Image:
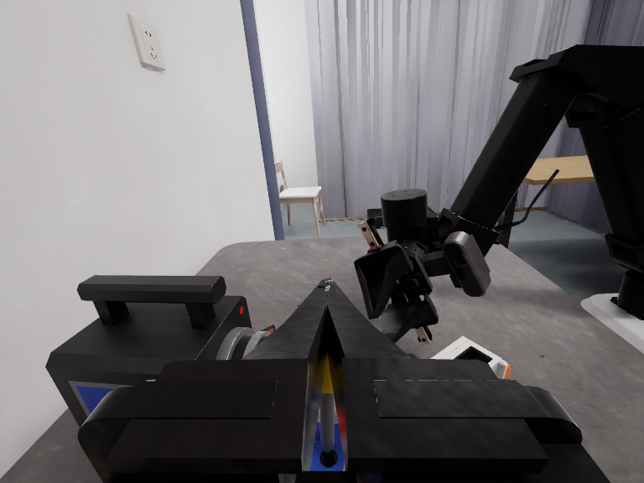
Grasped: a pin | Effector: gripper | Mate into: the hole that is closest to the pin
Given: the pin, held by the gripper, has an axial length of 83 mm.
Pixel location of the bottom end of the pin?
[327, 449]

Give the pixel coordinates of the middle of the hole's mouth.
[328, 458]

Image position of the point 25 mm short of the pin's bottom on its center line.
[327, 417]

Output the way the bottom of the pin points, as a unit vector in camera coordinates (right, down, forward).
[0.02, 0.91, 0.41]

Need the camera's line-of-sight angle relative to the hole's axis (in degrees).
31°

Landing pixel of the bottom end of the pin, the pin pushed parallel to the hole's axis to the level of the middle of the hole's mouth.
[327, 450]

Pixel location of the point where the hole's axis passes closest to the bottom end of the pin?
[328, 456]

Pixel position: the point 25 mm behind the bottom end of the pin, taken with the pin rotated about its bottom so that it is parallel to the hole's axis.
[324, 416]

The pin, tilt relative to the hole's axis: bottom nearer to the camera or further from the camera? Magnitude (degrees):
further, 2°

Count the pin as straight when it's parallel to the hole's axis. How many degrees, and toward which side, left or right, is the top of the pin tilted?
3 degrees, right

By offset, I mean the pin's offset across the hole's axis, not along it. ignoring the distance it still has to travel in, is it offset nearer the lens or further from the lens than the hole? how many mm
further from the lens, 3.7 mm

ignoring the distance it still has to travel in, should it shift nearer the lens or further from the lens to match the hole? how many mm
nearer the lens, 3.7 mm
